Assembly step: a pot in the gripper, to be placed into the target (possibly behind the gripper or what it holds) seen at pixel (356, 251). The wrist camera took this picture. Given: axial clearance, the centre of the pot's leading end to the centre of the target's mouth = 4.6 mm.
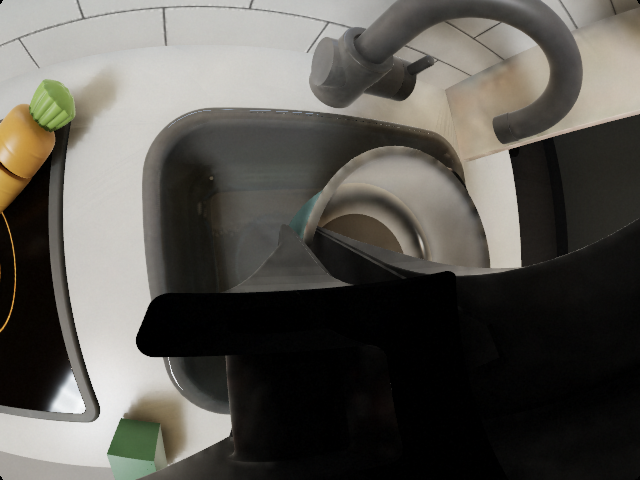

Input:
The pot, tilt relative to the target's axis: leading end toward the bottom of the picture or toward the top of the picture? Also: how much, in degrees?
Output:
4 degrees down
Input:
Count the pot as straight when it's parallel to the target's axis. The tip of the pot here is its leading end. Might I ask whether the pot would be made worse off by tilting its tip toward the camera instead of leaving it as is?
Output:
Yes
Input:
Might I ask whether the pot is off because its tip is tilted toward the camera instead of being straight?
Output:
Yes
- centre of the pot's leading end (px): (360, 277)
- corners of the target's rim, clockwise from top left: (157, 118), (454, 141), (469, 329), (192, 416)
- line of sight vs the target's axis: 31 degrees
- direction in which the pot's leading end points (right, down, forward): [-0.44, 0.10, 0.89]
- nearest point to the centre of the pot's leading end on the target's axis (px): (360, 251)
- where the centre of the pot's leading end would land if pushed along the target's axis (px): (356, 276)
